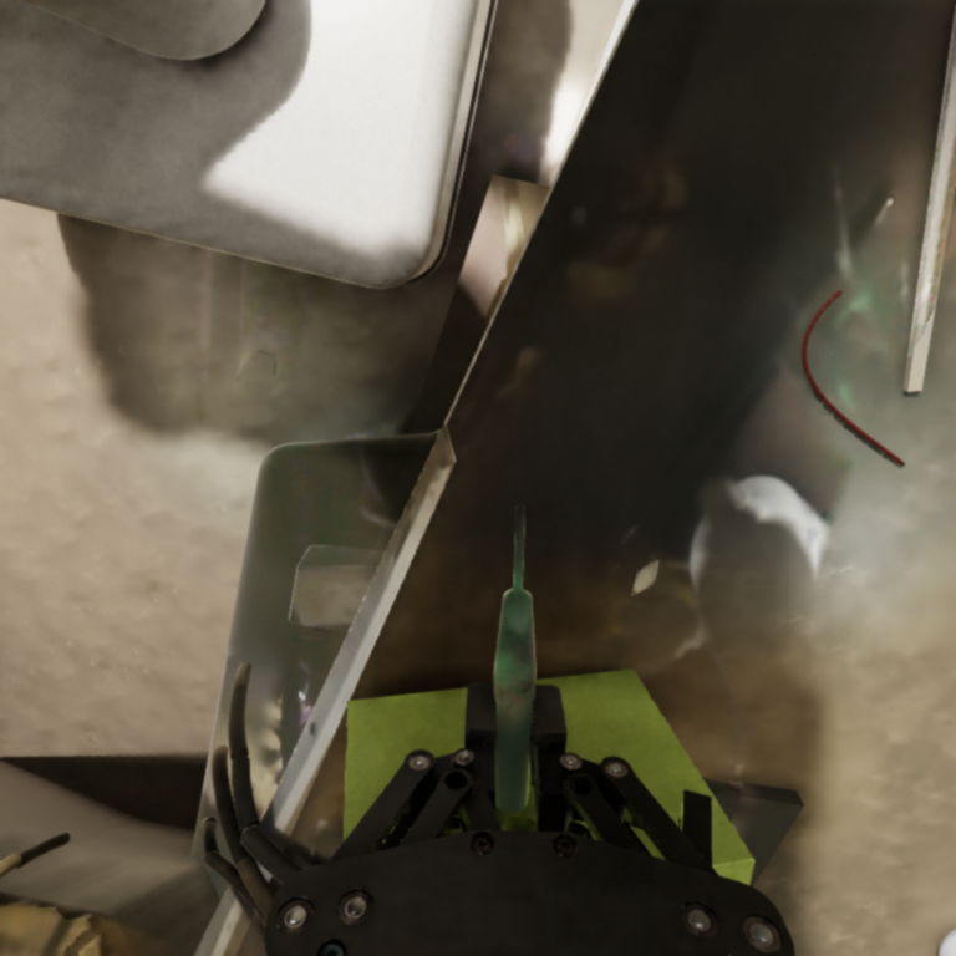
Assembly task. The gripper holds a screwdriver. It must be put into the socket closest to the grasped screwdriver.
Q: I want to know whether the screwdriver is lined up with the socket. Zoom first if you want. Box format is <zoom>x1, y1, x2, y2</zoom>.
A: <zoom>380, 680, 630, 930</zoom>
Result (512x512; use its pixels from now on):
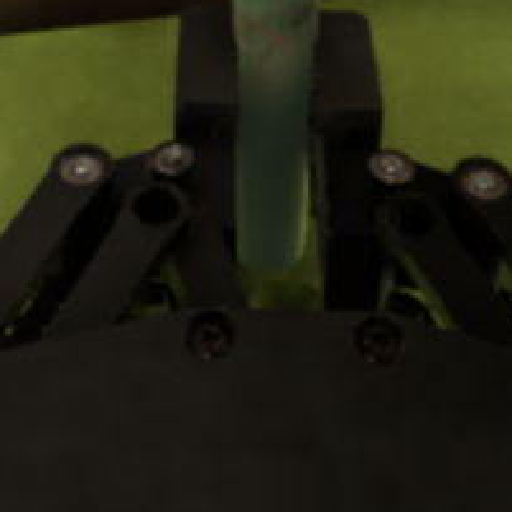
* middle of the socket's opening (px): (288, 314)
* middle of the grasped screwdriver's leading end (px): (267, 248)
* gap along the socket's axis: 6 mm
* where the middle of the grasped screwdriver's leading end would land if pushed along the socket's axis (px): (266, 282)
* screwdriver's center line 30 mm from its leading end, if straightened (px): (273, 77)
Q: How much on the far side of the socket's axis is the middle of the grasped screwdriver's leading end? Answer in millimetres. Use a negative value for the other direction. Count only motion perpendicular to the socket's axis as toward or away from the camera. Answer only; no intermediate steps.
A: +5
